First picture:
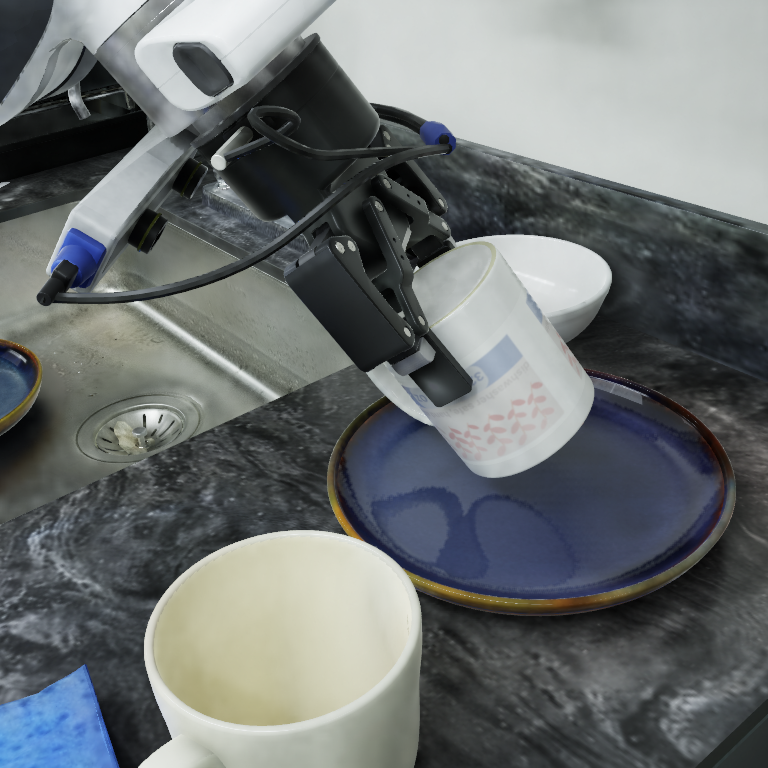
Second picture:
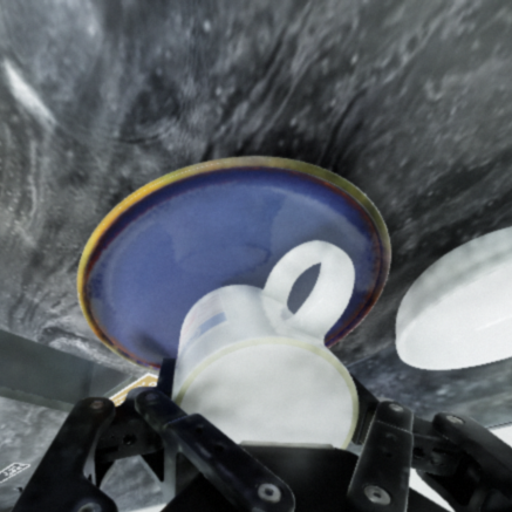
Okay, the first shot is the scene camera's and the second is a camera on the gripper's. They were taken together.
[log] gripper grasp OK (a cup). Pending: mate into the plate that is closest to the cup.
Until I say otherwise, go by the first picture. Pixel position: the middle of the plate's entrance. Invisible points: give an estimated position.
(525, 461)
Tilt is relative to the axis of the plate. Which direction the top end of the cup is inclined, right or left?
It is inclined to the left.
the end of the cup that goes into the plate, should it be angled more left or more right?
left
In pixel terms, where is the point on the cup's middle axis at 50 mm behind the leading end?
(478, 356)
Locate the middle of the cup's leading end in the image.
(528, 423)
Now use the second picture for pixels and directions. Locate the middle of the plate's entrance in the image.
(231, 312)
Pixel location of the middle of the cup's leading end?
(236, 340)
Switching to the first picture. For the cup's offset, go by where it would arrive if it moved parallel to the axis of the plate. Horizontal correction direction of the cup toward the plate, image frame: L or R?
L
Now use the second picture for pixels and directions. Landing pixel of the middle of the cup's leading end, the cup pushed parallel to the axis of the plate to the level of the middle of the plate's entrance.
(232, 314)
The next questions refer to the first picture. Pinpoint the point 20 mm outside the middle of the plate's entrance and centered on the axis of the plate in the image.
(526, 431)
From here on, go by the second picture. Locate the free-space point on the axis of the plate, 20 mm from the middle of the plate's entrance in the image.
(234, 334)
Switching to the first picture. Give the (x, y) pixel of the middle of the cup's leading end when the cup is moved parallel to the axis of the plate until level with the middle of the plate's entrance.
(528, 460)
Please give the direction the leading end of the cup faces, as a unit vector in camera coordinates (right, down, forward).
[0.59, 0.71, 0.39]
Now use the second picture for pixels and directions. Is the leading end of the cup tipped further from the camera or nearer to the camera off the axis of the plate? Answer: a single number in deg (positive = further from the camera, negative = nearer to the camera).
32
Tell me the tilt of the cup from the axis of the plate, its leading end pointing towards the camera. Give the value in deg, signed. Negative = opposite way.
-32
